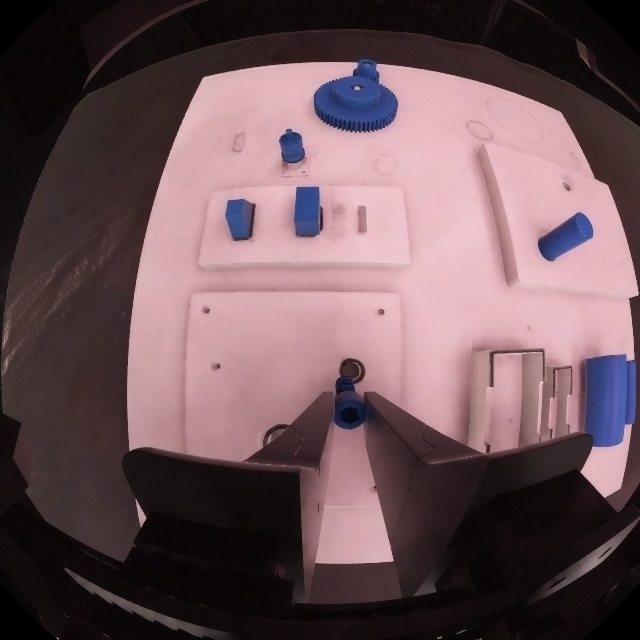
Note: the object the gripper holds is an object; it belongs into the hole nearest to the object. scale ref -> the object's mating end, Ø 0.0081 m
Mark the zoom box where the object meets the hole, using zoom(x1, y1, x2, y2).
zoom(300, 340, 400, 440)
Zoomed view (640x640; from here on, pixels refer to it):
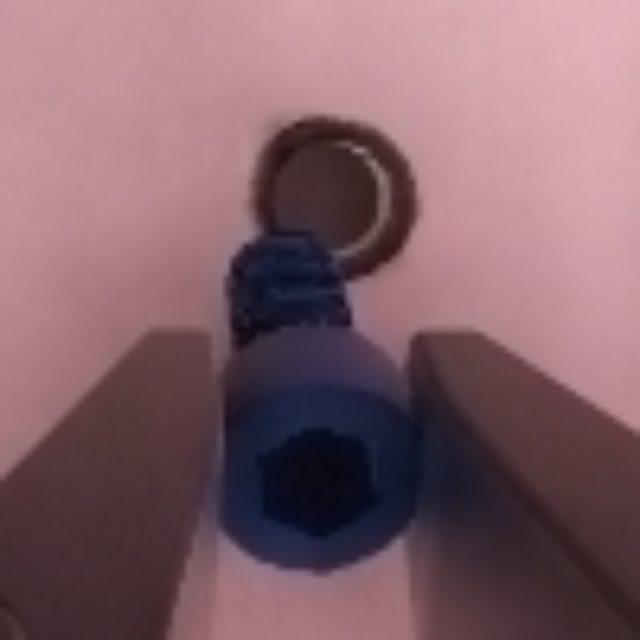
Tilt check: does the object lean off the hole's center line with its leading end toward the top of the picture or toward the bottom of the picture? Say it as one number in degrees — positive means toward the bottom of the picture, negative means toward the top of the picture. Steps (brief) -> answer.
Leading end at (283, 278)
20 mm back along its center line: (307, 415)
If it were straight, that would be at (298, 300)
The difference has a component of 117.7 px toward the bottom of the picture
At about 16.52 px/mm, that's 117.7 / 16.52 = 7.1 mm
Its tail end leans asin(7.1 / 20) = 21° that way, so its leading end points toward the top of the picture
=> -21
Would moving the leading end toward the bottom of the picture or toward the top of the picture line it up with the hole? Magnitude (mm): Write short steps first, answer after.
Leading end at (283, 278), hole at (332, 199)
Gap along the axis ≈ 8.6 mm
Pushed straight in, it lands at (278, 271)
Its miss has a component of 71.0 px toward the bottom of the picture
Scale that way ≈ 13.28 px/mm
Offset = 71.0 / 13.28 = 5.3 mm
=> Up, 5.3 mm
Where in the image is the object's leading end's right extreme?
(342, 277)
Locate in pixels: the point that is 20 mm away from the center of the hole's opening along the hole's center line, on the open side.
(354, 206)
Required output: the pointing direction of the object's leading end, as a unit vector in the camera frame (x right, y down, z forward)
[0.01, -0.20, 0.98]
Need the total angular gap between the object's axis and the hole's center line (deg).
21°
